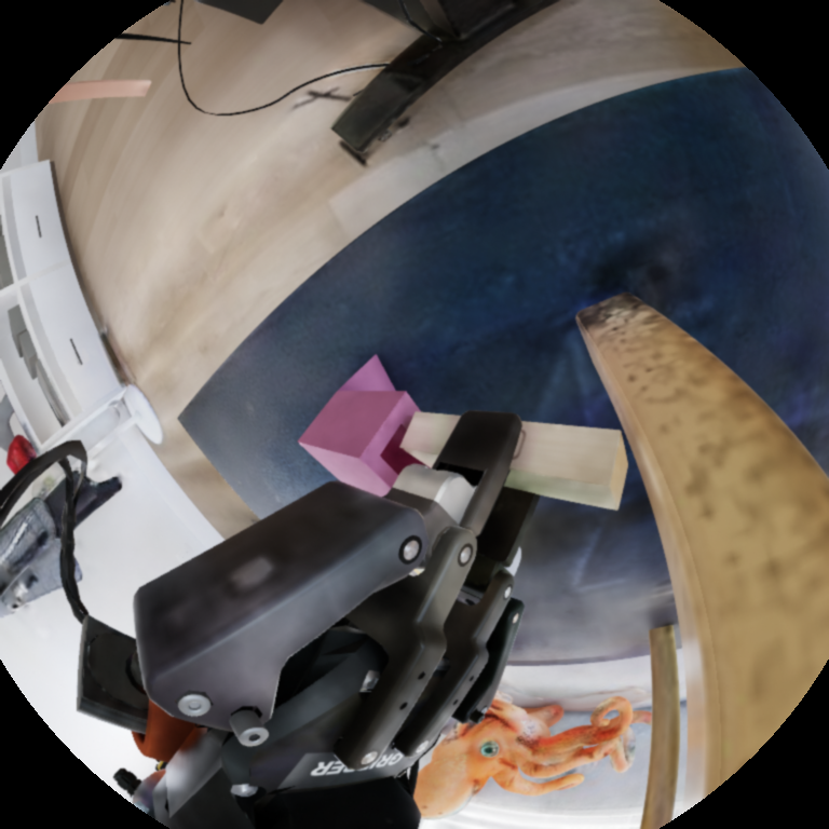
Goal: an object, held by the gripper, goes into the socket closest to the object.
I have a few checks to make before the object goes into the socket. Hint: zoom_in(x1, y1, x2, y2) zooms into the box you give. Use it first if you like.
zoom_in(280, 250, 640, 610)
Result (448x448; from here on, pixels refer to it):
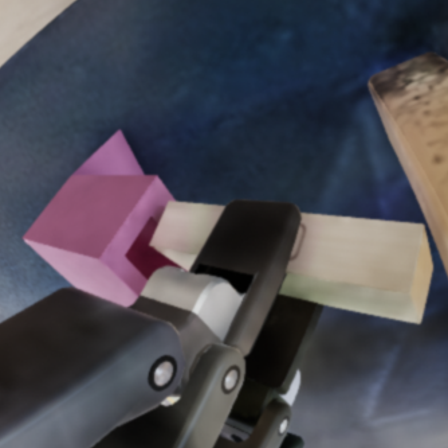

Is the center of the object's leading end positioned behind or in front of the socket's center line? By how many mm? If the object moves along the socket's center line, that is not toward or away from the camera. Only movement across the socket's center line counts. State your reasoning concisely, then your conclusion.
Leading end at (181, 239), socket at (158, 258)
Gap along the axis ≈ 6.0 mm
Pushed straight in, it lands at (168, 237)
Its miss has a component of 5.7 px away from the viewer
Scale that way ≈ 2.11 px/mm
Offset = 5.7 / 2.11 = 2.7 mm
Final answer: 2.7 mm behind

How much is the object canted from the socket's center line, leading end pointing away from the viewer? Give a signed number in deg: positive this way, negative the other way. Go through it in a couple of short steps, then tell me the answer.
Leading end at (181, 239)
50 mm back along its center line: (325, 263)
If it were straight, that would be at (327, 259)
The difference has a component of 1.8 px toward the viewer
At about 1.42 px/mm, that's 1.8 / 1.42 = 1.3 mm
Its rear end leans asin(1.3 / 50) = 1° that way, so its leading end points away from the viewer
Final answer: 1

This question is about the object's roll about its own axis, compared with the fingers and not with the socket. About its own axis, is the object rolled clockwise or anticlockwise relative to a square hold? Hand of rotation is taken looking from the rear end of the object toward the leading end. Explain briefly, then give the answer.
Across its leading end, its midline runs from (172, 261) to (190, 218)
Square in the fingers, that would run from (169, 258) to (193, 221)
So it's rolled about 12° anticlockwise
Final answer: Anticlockwise

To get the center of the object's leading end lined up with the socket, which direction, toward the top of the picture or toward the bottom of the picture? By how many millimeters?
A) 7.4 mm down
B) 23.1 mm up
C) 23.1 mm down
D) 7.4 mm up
A

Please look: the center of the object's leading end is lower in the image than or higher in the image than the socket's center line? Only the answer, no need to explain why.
Higher

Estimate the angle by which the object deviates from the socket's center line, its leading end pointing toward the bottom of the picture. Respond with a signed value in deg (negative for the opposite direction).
-1

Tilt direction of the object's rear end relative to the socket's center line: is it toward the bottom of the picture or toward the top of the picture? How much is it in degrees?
1° down

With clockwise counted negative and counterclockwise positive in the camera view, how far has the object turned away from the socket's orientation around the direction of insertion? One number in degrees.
+12°

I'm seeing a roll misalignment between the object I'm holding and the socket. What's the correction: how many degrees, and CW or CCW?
12° CW

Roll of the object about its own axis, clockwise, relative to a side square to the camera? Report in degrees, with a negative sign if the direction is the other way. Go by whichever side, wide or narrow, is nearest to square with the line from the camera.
19

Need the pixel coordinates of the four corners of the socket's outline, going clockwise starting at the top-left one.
(151, 215), (187, 260), (165, 298), (124, 255)

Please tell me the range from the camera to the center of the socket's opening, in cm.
13.5 cm

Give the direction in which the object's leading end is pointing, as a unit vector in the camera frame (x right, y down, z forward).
[-0.69, -0.07, 0.72]

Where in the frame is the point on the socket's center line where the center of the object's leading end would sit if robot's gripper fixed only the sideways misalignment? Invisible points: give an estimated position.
(171, 261)
